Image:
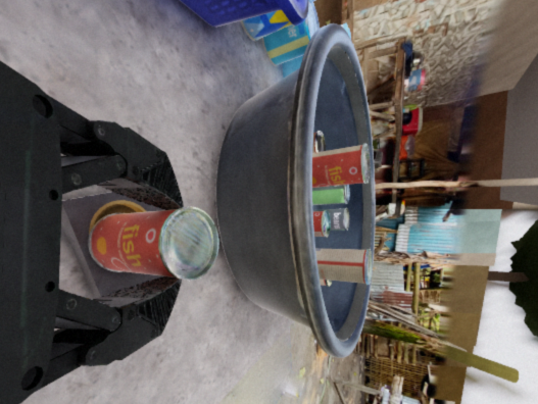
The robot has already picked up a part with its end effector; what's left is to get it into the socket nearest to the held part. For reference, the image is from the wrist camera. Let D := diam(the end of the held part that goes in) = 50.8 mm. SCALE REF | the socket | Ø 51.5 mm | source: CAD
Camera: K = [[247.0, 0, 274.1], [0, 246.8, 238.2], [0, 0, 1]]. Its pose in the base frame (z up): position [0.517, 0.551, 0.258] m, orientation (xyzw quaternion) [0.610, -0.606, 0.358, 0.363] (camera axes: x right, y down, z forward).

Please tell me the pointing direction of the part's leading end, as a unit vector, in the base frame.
[-0.01, -0.01, -1.00]

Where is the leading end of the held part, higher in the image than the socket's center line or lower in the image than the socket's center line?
Lower

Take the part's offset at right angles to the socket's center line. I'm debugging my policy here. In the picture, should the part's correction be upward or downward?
Upward

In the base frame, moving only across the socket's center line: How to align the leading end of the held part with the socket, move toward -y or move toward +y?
-y

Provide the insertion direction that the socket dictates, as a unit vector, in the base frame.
[0.00, 0.00, -1.00]

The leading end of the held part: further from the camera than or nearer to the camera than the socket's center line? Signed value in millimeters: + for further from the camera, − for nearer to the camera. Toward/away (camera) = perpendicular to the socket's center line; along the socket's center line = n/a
-4

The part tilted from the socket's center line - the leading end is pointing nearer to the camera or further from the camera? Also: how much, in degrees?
0 degrees

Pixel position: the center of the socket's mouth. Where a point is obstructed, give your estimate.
(125, 232)

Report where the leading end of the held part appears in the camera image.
(121, 242)

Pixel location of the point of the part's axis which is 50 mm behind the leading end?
(158, 243)

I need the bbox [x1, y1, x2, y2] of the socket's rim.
[93, 203, 152, 262]

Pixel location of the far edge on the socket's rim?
(152, 233)

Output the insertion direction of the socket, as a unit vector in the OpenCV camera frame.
[-0.88, -0.01, 0.48]

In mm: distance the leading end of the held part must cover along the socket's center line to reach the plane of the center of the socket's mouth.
0 mm

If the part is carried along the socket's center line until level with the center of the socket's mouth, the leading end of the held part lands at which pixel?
(121, 242)

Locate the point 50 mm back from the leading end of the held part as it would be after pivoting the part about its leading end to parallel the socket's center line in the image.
(159, 243)
